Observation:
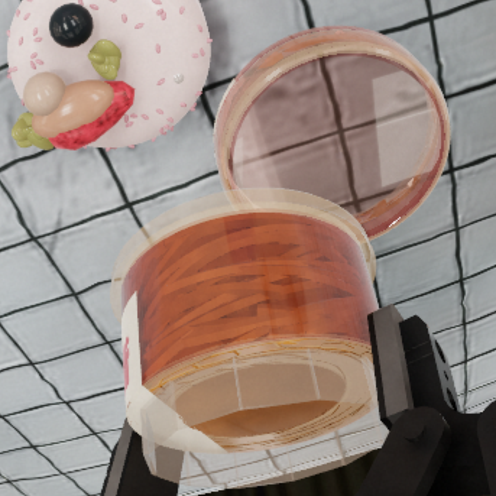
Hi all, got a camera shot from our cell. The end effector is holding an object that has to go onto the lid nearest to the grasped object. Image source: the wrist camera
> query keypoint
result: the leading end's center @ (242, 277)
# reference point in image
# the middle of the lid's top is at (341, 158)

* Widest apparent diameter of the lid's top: 239 px
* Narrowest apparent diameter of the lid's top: 198 px
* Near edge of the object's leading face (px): (201, 193)
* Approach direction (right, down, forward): [-0.12, -0.58, 0.81]
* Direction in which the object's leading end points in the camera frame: [-0.13, -0.73, 0.67]
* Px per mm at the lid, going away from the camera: 2.7
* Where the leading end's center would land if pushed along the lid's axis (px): (238, 255)

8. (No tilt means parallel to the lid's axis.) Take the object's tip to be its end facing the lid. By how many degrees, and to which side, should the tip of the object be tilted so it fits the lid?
2° to the left

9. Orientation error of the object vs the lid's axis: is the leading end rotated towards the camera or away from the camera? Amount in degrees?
Towards, 11°

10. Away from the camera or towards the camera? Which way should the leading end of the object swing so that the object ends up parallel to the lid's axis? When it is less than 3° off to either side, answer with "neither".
Away

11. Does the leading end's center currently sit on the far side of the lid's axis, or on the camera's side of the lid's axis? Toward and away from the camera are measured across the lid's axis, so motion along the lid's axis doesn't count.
Far side

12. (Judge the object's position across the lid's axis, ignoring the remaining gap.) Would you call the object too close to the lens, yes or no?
No
